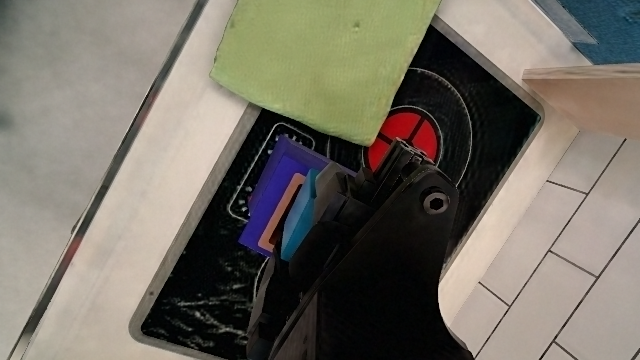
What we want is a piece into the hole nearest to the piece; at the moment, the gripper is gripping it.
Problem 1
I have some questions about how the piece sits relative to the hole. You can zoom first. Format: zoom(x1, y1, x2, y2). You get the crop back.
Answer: zoom(210, 110, 450, 350)
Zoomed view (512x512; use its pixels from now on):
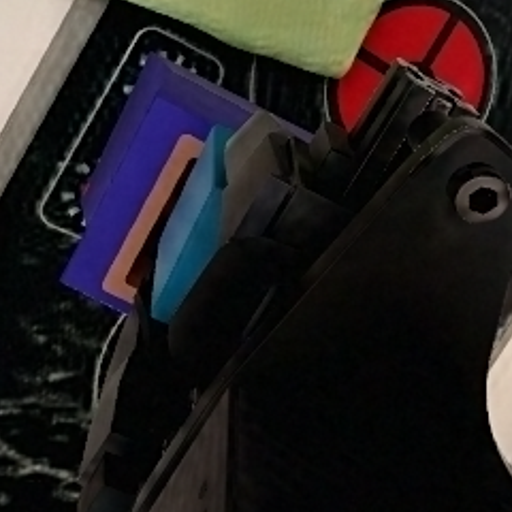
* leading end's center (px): (251, 208)
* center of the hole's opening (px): (224, 255)
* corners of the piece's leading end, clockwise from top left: (214, 121), (347, 175), (284, 287), (158, 240)
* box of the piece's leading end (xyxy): [158, 121, 347, 287]
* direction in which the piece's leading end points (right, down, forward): [-0.03, -0.40, 0.92]
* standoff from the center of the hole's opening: 4.9 mm

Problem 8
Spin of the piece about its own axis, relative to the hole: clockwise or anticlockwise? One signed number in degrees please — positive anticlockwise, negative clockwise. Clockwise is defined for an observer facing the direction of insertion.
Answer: +4

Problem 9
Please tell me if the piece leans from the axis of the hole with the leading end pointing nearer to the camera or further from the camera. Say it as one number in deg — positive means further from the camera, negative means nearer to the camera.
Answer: -8

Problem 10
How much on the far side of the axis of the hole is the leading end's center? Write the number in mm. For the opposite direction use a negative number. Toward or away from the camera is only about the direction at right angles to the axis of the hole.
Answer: -13.3

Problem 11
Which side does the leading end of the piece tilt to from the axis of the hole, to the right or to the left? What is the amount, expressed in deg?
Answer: 5 deg left

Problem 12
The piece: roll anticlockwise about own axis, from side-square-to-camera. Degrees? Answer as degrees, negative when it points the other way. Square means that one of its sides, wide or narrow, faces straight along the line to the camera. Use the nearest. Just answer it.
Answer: -30
